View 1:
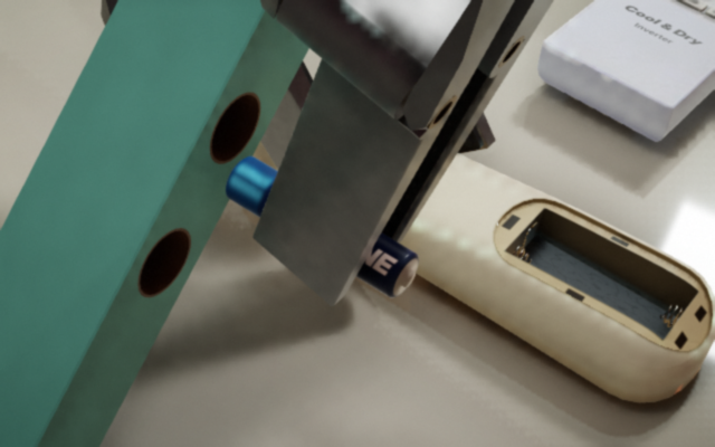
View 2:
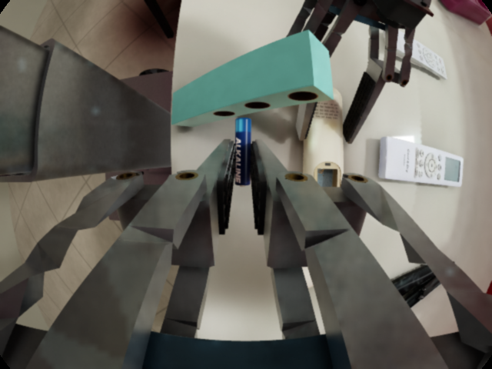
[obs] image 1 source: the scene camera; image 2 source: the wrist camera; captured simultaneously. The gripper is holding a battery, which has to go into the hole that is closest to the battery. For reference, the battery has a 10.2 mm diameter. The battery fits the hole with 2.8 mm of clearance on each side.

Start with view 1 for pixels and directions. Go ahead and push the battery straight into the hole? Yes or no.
No. Shift the battery 8.5 mm toward the top of the picture and 3.7 mm to the far side. Then push it straight in.
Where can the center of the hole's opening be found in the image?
(235, 128)
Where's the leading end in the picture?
(239, 176)
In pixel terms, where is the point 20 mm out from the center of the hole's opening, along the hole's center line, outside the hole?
(309, 169)
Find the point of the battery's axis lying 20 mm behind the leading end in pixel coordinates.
(314, 221)
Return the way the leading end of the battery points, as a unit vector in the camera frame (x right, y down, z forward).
[-0.80, -0.48, 0.36]
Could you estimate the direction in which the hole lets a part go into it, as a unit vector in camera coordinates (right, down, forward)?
[-0.81, -0.46, 0.36]
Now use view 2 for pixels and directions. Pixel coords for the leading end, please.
(243, 118)
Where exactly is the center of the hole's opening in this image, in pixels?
(257, 105)
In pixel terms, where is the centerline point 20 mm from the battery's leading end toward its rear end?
(243, 149)
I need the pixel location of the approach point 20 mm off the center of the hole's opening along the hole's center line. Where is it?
(257, 135)
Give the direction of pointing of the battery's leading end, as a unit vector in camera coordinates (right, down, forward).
[0.01, -0.99, -0.12]
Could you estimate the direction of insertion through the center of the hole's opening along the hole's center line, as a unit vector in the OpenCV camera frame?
[0.01, -0.99, -0.11]
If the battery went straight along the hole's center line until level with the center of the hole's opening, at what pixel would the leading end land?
(243, 106)
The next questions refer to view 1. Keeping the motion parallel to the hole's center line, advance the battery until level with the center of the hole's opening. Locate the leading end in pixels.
(208, 158)
